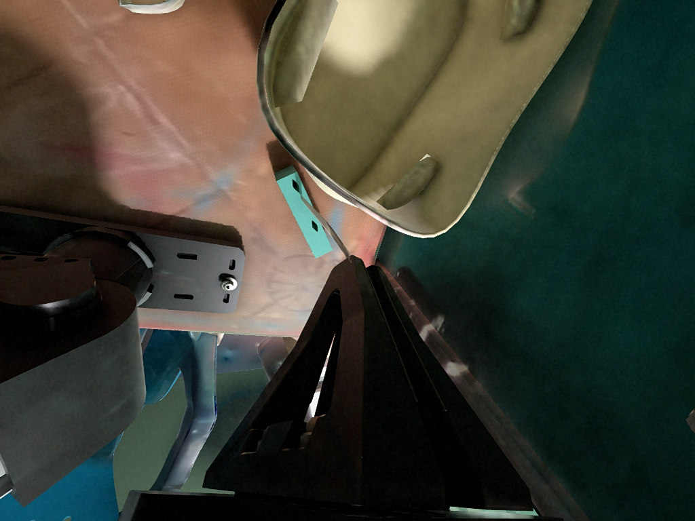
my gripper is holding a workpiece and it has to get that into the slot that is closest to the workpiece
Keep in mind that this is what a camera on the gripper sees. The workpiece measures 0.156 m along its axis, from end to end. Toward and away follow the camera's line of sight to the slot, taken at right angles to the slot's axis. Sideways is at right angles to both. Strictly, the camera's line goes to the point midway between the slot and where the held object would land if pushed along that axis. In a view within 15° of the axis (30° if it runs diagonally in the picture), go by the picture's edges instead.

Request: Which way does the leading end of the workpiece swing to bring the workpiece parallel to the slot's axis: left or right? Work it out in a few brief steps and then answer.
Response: Leading end at (302, 198)
50 mm back along its center line: (313, 212)
If it were straight, that would be at (312, 218)
The difference has a component of 3.0 px right
At about 1.56 px/mm, that's 3.0 / 1.56 = 1.9 mm
Its rear end leans asin(1.9 / 50) = 2° that way, so its leading end points left
Final answer: Right
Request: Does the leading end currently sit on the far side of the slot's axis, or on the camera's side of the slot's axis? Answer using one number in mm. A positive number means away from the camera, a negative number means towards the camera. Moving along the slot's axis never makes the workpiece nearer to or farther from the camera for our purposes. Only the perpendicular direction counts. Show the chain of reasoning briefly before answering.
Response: Leading end at (302, 198), slot at (295, 186)
Gap along the axis ≈ 4.1 mm
Pushed straight in, it lands at (301, 196)
Its miss has a component of 12.3 px away from the camera
Scale that way ≈ 1.26 px/mm
Offset = 12.3 / 1.26 = 9.8 mm
Final answer: +9.8
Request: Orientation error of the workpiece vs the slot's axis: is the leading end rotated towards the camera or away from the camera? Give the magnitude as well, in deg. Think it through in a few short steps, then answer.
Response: Leading end at (302, 198)
50 mm back along its center line: (313, 212)
If it were straight, that would be at (312, 218)
The difference has a component of 4.5 px towards the camera
At about 1.48 px/mm, that's 4.5 / 1.48 = 3.0 mm
Its rear end leans asin(3.0 / 50) = 3° that way, so its leading end points away from the camera
Final answer: 3° away
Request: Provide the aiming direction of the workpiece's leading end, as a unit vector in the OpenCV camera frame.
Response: [-0.28, -0.37, 0.89]
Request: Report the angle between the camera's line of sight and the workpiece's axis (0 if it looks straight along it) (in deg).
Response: 13
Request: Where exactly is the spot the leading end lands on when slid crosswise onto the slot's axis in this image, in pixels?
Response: (296, 187)
